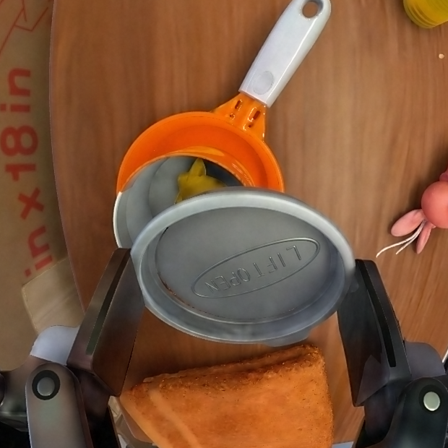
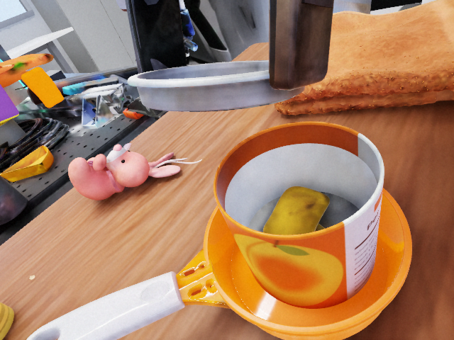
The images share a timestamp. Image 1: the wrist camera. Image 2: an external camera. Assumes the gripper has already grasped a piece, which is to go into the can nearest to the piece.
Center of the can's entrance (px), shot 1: (184, 230)
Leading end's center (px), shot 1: (243, 268)
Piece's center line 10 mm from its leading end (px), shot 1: (242, 293)
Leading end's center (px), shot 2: (222, 94)
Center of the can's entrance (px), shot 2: (290, 167)
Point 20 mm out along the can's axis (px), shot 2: (281, 125)
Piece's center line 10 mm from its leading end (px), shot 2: (220, 66)
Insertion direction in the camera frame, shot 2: [0.30, 0.73, 0.62]
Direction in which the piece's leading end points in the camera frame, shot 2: [0.07, 0.90, 0.43]
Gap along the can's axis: 30.1 mm
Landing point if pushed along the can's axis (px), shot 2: (243, 154)
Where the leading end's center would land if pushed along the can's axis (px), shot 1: (243, 234)
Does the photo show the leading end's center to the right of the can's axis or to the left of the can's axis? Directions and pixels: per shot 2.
Left
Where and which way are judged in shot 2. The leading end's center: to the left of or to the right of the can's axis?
Left
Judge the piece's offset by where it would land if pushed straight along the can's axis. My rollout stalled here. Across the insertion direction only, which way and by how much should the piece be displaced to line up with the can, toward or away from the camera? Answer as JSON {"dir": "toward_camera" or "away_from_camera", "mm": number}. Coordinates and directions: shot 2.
{"dir": "toward_camera", "mm": 17.0}
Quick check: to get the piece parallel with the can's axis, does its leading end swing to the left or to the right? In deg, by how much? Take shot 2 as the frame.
Right, 14°
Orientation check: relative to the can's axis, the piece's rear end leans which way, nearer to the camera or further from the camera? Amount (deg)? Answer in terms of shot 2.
Further, 15°
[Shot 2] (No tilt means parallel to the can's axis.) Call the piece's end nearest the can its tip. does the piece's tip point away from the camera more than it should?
no
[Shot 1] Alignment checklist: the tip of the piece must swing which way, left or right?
right
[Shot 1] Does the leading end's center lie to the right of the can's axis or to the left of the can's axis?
Right
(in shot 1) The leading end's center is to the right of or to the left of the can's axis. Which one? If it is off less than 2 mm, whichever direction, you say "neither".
Right
